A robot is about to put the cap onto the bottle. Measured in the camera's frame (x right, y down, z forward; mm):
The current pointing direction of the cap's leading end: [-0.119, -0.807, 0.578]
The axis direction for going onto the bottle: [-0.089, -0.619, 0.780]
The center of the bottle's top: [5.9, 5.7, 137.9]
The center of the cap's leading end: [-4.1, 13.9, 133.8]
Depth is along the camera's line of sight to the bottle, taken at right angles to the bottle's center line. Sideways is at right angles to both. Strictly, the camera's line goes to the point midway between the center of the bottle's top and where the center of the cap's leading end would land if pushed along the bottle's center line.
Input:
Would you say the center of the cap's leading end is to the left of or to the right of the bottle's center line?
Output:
left

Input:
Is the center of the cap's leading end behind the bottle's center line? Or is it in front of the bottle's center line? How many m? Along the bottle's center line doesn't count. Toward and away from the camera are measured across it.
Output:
behind, 0.0027 m

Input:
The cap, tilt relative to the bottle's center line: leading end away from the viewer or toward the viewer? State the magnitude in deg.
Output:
toward, 16°

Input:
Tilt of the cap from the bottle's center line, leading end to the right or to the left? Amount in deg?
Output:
0°
